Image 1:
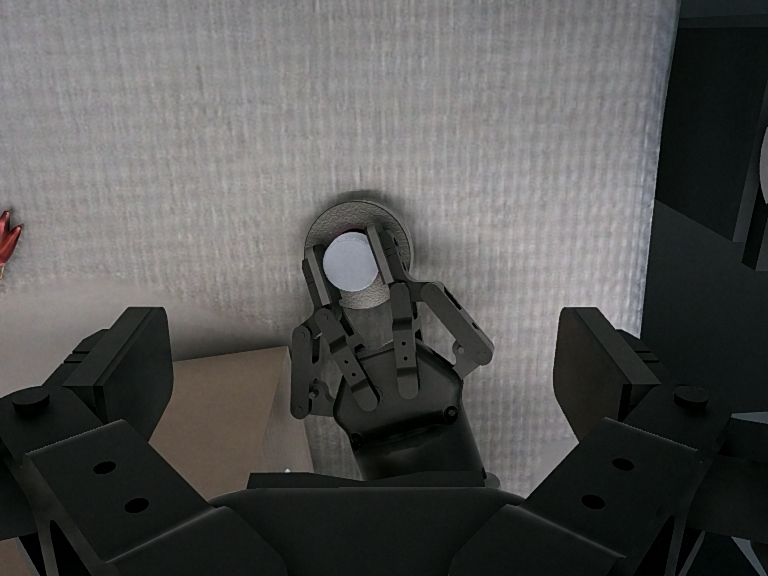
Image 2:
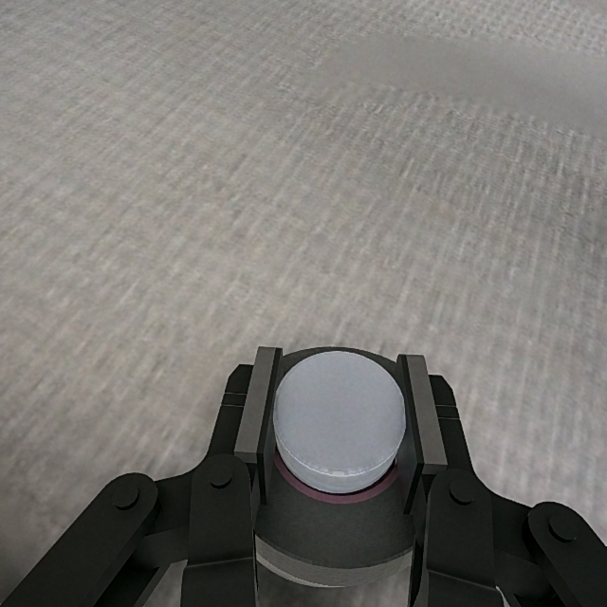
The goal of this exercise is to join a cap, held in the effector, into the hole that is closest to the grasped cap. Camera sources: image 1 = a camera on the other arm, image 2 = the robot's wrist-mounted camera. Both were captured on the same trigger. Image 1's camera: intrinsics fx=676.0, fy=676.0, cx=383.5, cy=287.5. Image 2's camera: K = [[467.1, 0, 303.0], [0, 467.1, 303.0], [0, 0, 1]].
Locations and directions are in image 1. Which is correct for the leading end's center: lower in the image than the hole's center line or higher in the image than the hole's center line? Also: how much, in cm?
0.07 cm lower
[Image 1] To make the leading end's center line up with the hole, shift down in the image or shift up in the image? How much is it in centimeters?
0.07 cm up
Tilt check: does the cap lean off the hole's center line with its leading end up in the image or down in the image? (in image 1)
Up
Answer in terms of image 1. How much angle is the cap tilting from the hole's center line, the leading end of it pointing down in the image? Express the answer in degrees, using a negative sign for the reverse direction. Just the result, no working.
-9.7
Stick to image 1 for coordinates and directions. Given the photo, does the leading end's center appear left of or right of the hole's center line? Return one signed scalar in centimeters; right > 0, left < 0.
-0.03
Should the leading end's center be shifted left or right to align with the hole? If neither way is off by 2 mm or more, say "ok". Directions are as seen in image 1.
ok
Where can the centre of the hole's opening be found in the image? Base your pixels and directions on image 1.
(356, 256)
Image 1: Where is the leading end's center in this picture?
(354, 257)
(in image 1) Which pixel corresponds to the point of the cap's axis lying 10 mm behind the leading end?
(352, 262)
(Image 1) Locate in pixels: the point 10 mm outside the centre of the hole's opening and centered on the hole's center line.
(352, 258)
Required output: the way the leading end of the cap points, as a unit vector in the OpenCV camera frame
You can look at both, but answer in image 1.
[0.13, -0.33, 0.93]
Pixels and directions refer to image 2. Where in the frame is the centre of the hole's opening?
(337, 435)
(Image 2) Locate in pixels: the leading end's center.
(336, 431)
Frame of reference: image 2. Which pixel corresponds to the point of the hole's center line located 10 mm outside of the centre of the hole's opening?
(339, 415)
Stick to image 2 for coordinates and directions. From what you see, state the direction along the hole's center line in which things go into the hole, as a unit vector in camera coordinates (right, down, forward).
[-0.01, 0.73, 0.68]
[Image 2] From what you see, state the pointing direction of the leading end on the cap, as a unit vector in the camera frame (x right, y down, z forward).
[0.01, 0.60, 0.80]
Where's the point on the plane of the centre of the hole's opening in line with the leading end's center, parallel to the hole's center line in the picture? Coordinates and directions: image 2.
(335, 437)
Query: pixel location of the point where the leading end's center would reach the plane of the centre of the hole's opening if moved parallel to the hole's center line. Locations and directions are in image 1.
(355, 257)
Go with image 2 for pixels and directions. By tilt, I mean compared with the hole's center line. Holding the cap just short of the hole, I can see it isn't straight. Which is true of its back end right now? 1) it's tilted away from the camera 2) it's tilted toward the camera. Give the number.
2
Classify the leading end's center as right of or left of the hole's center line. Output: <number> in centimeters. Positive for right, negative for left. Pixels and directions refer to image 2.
-0.05
